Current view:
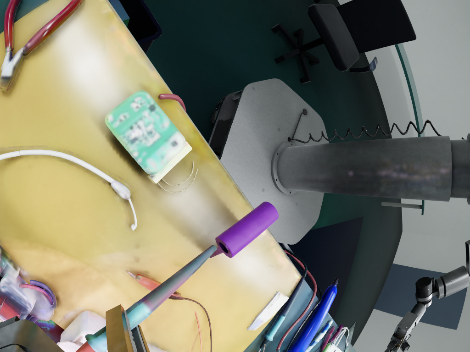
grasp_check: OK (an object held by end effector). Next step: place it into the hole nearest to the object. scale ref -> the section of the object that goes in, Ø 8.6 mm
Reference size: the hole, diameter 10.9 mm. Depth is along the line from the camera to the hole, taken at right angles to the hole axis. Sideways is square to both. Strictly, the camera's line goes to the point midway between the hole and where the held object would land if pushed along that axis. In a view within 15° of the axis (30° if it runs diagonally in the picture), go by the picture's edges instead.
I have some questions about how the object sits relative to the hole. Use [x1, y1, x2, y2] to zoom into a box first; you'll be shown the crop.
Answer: [160, 210, 260, 310]
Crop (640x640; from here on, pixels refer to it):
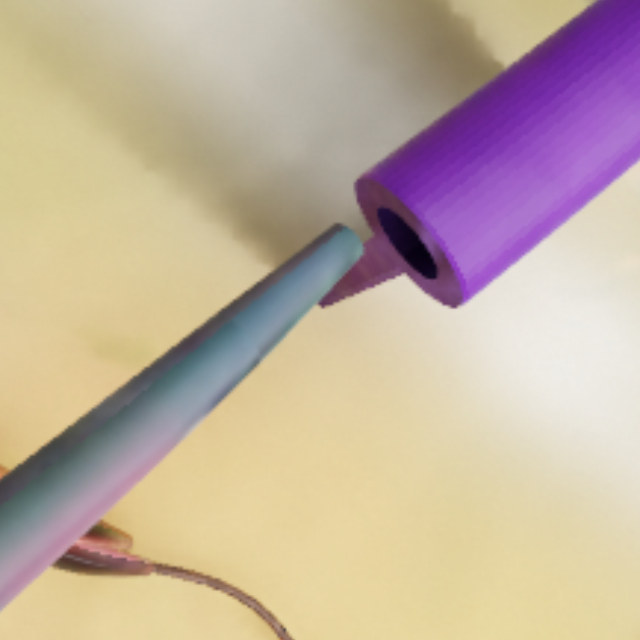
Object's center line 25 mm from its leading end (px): (205, 366)
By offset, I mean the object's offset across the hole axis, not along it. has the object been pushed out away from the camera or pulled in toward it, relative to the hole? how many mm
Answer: pushed out away from the camera, 6 mm
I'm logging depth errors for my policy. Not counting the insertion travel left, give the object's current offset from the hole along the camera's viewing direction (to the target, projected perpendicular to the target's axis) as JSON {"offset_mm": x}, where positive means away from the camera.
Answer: {"offset_mm": 6}
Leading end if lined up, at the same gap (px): (381, 263)
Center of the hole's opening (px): (407, 243)
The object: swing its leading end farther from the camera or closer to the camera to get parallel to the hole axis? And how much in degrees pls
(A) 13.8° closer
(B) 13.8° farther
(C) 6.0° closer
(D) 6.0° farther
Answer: A
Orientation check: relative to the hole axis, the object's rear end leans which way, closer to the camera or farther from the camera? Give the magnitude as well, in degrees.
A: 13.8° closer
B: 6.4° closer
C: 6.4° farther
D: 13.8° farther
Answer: A
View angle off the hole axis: 73.5°
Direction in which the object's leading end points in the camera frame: [0.59, -0.40, 0.71]
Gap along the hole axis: 4 mm
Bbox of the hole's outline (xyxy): [377, 206, 437, 280]
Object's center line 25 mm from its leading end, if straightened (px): (182, 357)
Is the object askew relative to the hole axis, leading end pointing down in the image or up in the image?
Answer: Up
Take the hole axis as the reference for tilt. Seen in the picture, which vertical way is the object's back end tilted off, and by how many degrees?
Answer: Down, 5.5°
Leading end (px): (347, 239)
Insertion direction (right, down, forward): [0.74, -0.45, 0.50]
